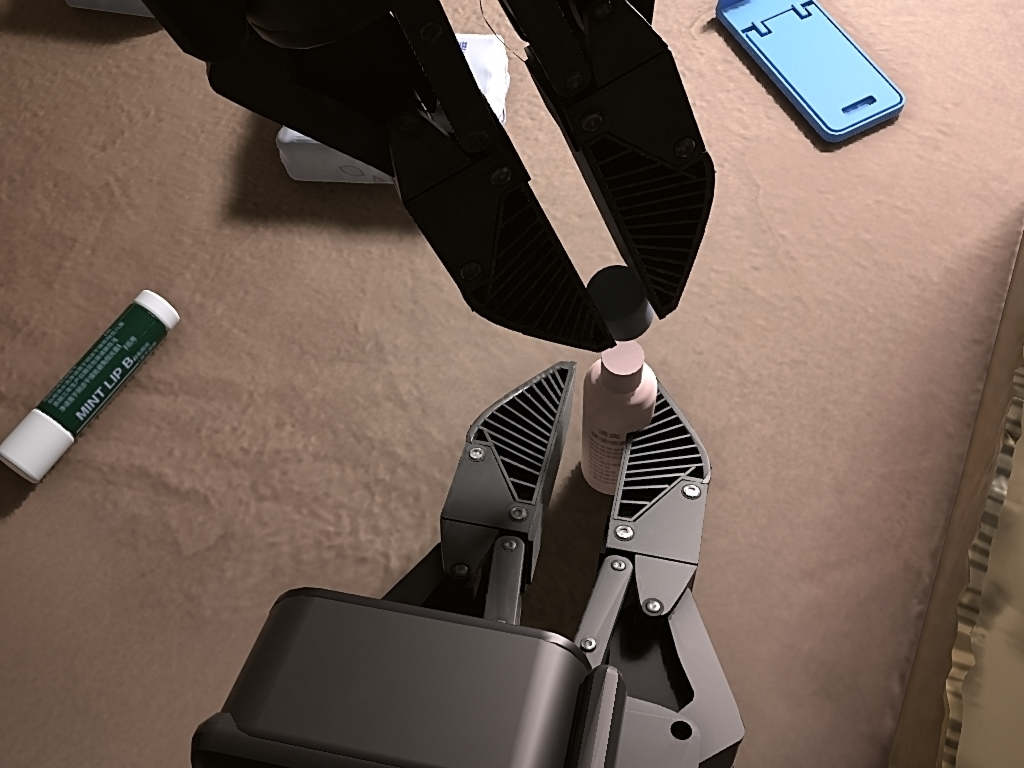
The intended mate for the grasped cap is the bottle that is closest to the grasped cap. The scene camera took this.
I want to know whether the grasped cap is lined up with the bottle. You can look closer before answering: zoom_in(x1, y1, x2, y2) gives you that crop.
zoom_in(540, 200, 710, 370)
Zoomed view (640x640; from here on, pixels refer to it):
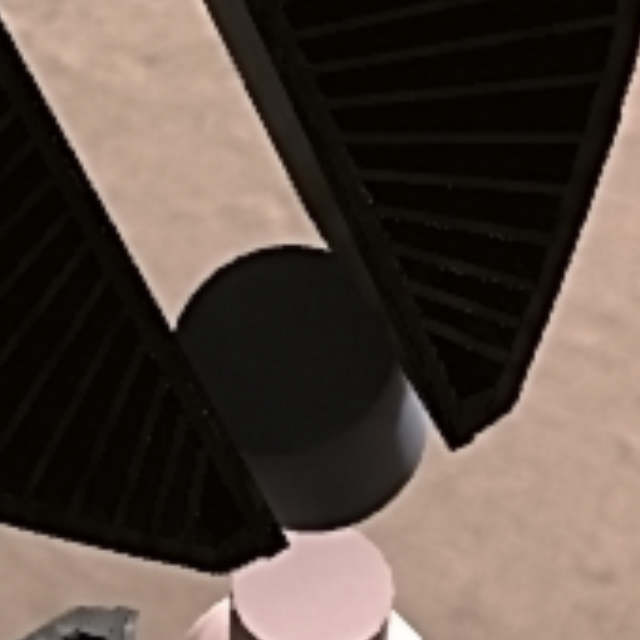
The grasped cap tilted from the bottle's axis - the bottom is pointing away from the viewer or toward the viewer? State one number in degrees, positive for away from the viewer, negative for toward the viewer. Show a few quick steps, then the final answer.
Bottom at [321, 437]
10 mm back along its center line: [293, 374]
If it were straight, that would be at [327, 357]
The difference has a component of 16.7 px toward the viewer
At about 12.6 px/mm, that's 16.7 / 12.6 = 1.3 mm
Its upper end leans asin(1.3 / 10) = 7° that way, so its bottom points away from the viewer
Answer: 7
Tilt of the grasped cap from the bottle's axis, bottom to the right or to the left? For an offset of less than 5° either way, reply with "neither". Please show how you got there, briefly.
Bottom at [321, 437]
10 mm back along its center line: [293, 374]
If it were straight, that would be at [327, 357]
The difference has a component of 32.8 px to the left
At about 15.05 px/mm, that's 32.8 / 15.05 = 2.2 mm
Its upper end leans asin(2.2 / 10) = 13° that way, so its bottom points to the right
Answer: right
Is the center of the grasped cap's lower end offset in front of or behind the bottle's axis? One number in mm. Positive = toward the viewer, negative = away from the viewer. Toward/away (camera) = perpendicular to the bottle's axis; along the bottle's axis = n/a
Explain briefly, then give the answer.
Bottom at [321, 437], bottle at [312, 588]
Gap along the axis ≈ 14.1 mm
Pushed straight on, it lands at [312, 542]
Its miss has a component of 45.7 px away from the viewer
Scale that way ≈ 12.07 px/mm
Offset = 45.7 / 12.07 = 3.8 mm
Answer: -3.8
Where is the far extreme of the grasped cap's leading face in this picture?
[326, 338]
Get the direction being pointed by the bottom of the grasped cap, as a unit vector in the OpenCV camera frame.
[0.27, 0.36, 0.89]
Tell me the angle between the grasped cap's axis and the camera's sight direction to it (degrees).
27
